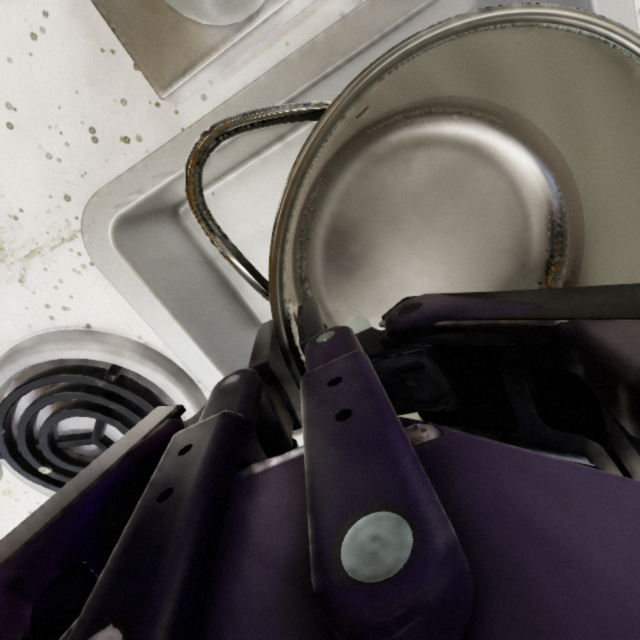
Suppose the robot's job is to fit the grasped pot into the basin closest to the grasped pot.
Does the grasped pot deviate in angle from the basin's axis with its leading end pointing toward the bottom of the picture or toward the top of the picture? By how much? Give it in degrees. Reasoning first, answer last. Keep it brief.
Leading end at (427, 258)
50 mm back along its center line: (485, 272)
If it were straight, that would be at (471, 307)
The difference has a component of 33.5 px toward the top of the picture
At about 3.05 px/mm, that's 33.5 / 3.05 = 11.0 mm
Its tail end leans asin(11.0 / 50) = 13° that way, so its leading end points toward the bottom of the picture
So: 13° down
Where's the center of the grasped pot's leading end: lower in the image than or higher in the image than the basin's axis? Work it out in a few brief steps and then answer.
Leading end at (427, 258), basin at (385, 252)
Gap along the axis ≈ 25.9 mm
Pushed straight in, it lands at (412, 242)
Its miss has a component of 9.4 px toward the top of the picture
Scale that way ≈ 1.99 px/mm
Offset = 9.4 / 1.99 = 4.7 mm
So: higher
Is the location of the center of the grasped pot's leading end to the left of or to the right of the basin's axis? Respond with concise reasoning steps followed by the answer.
Leading end at (427, 258), basin at (385, 252)
Gap along the axis ≈ 25.9 mm
Pushed straight in, it lands at (412, 242)
Its miss has a component of 26.4 px to the right
Scale that way ≈ 2.01 px/mm
Offset = 26.4 / 2.01 = 13.1 mm
So: right
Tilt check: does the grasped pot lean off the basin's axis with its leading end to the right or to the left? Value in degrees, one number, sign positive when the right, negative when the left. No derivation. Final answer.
-3
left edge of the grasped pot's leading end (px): (306, 260)
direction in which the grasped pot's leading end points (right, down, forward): [-0.08, -0.24, 0.97]
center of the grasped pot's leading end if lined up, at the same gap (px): (396, 269)
